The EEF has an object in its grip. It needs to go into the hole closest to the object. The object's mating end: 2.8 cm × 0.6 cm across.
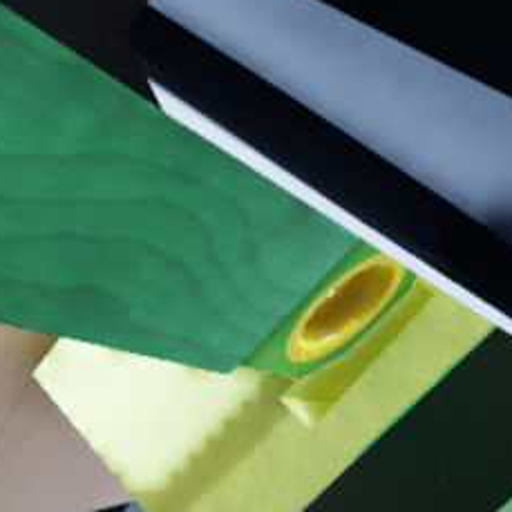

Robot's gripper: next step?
Tilt the object's back end 4° toward the bottom of the picture, pivoting on its leading end. Move the object 6 mm toward the bottom of the picture and 2 mm further from the camera. Then slide it straight in.
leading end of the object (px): [364, 307]
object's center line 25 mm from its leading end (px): [302, 281]
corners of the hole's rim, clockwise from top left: [398, 264], [434, 294], [311, 429], [279, 398]
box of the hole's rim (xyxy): [279, 264, 434, 429]
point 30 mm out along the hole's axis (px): [271, 338]
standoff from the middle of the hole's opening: 3 mm
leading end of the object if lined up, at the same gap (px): [346, 347]
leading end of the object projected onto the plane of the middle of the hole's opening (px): [372, 309]
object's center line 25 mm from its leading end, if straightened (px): [296, 294]
